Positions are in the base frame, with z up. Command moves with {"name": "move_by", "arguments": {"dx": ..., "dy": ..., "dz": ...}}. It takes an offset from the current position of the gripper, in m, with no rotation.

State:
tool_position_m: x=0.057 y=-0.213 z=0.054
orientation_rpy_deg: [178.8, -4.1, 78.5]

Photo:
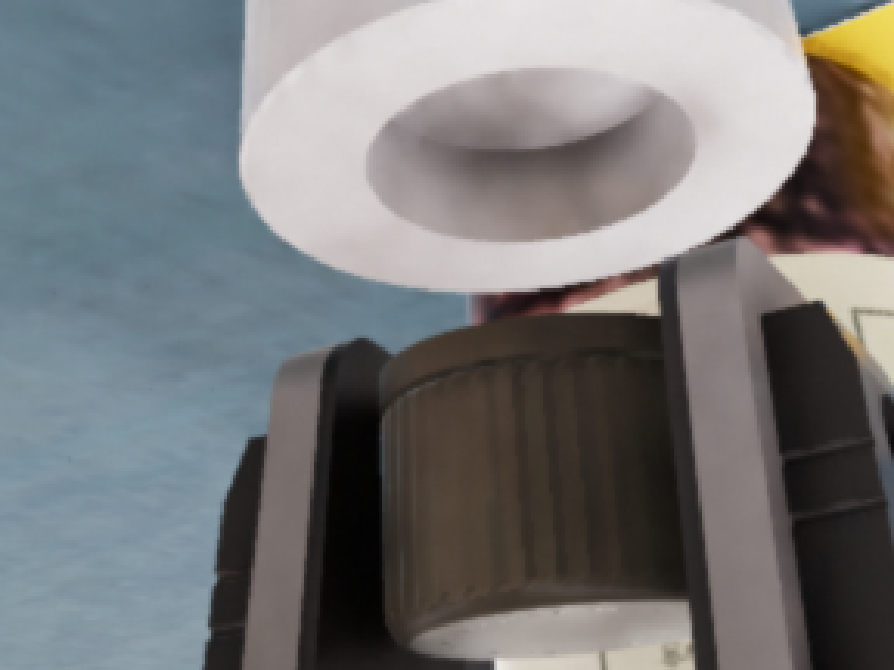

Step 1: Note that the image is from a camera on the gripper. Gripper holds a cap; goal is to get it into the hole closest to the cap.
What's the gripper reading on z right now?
0.054
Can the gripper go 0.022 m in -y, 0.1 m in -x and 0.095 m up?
{"name": "move_by", "arguments": {"dx": -0.100, "dy": -0.022, "dz": 0.095}}
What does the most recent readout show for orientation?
[178.8, -4.1, 78.5]
